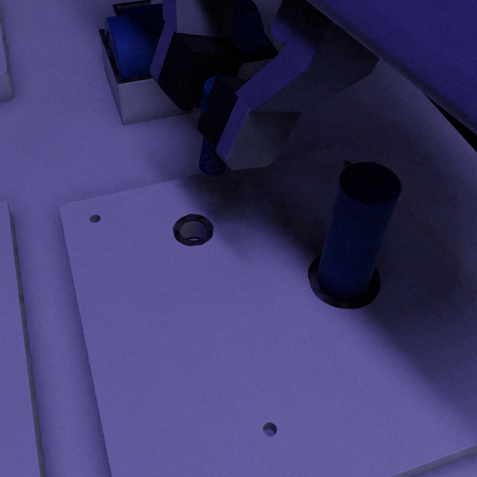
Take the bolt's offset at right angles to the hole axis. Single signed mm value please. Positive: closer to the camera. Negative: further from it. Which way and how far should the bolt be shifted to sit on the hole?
3

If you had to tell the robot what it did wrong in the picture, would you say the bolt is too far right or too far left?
I'd say it's too far right.

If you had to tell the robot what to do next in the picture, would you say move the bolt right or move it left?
I'd say move it left.

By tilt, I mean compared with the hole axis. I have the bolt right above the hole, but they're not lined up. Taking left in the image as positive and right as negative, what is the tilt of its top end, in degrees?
-7.6°
